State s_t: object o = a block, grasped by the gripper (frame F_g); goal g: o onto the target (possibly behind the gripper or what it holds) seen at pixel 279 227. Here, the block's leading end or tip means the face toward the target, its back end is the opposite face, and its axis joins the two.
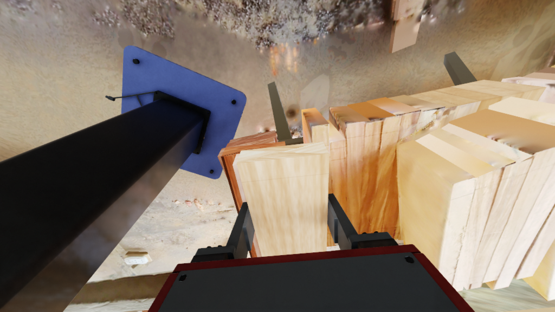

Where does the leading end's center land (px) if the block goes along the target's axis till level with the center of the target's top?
(289, 215)
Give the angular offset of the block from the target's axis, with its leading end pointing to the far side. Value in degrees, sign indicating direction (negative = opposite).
-1
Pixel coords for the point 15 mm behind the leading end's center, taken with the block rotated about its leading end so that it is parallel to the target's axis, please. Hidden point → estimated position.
(291, 232)
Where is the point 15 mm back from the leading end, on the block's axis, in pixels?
(291, 232)
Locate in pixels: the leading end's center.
(290, 221)
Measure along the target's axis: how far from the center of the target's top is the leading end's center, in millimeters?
9.2 mm
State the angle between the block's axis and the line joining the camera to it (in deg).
50
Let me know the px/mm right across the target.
0.8
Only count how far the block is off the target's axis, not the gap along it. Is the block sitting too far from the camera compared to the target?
No
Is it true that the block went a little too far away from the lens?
No
